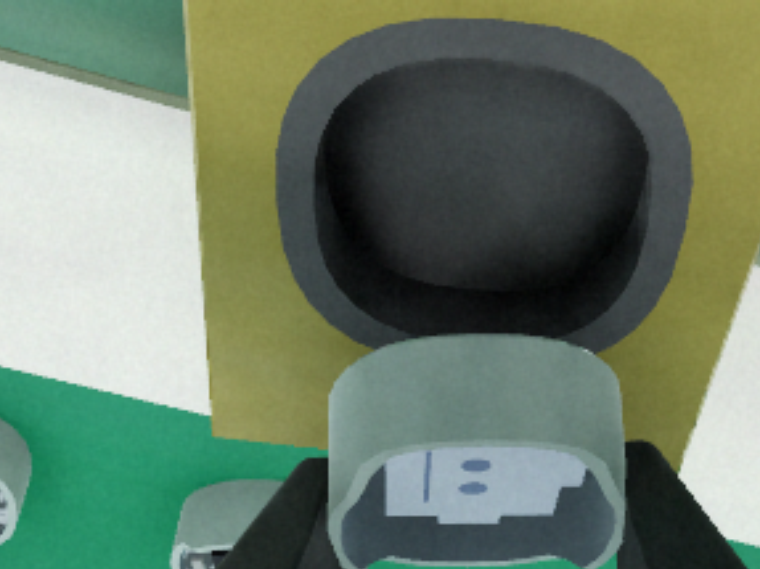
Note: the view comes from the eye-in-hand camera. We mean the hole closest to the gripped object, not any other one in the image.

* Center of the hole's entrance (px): (479, 216)
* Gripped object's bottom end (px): (472, 409)
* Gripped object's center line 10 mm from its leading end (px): (475, 515)
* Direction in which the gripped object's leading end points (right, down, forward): [-0.01, -0.93, 0.37]
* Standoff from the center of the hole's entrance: 12 mm
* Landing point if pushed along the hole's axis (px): (480, 307)
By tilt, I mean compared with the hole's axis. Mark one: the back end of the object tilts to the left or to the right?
right
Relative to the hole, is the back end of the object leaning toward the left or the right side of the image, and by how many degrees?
Toward the right side, 6 degrees
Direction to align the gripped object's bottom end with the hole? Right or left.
Left
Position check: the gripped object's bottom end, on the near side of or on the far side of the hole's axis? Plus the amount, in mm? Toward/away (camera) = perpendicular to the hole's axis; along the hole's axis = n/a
Far side, 11 mm
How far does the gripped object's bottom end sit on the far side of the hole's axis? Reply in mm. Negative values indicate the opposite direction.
11
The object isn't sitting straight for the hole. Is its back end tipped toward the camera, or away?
Away
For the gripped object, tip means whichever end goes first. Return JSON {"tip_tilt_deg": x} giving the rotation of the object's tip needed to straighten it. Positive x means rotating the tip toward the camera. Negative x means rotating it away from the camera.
{"tip_tilt_deg": -14}
